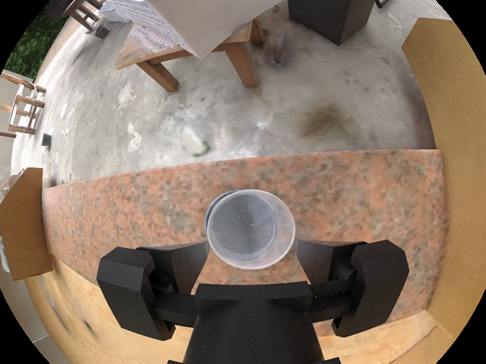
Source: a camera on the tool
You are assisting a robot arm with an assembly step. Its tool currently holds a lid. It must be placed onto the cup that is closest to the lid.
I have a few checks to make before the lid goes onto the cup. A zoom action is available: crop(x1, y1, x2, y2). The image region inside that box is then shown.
crop(150, 120, 340, 310)
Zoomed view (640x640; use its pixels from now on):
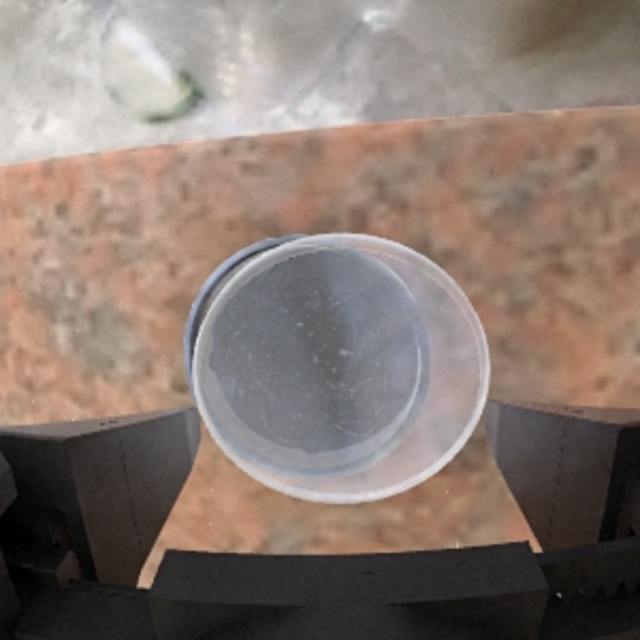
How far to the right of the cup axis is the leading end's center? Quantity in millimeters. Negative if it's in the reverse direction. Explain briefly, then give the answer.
Leading end at [341, 376], cup at [300, 363]
Gap along the axis ≈ 12.9 mm
Pushed straight on, it lands at [349, 365]
Its miss has a component of 49.6 px right
Scale that way ≈ 3.24 px/mm
Offset = 49.6 / 3.24 = 15.3 mm
=> 15.3
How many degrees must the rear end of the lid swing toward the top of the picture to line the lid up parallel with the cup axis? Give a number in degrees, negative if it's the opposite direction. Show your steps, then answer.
Leading end at [341, 376]
10 mm back along its center line: [341, 391]
If it were straight, that would be at [334, 385]
The difference has a component of 6.5 px toward the bottom of the picture
At about 3.59 px/mm, that's 6.5 / 3.59 = 1.8 mm
Its rear end leans asin(1.8 / 10) = 10° that way, so its leading end points toward the top of the picture
=> 10
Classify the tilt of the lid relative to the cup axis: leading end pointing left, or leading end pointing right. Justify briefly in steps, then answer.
Leading end at [341, 376]
10 mm back along its center line: [341, 391]
If it were straight, that would be at [334, 385]
The difference has a component of 7.1 px right
At about 3.73 px/mm, that's 7.1 / 3.73 = 1.9 mm
Its rear end leans asin(1.9 / 10) = 11° that way, so its leading end points left
=> left
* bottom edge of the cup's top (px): [300, 481]
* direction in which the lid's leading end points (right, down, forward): [0.04, -0.16, 0.99]
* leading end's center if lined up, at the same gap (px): [288, 373]
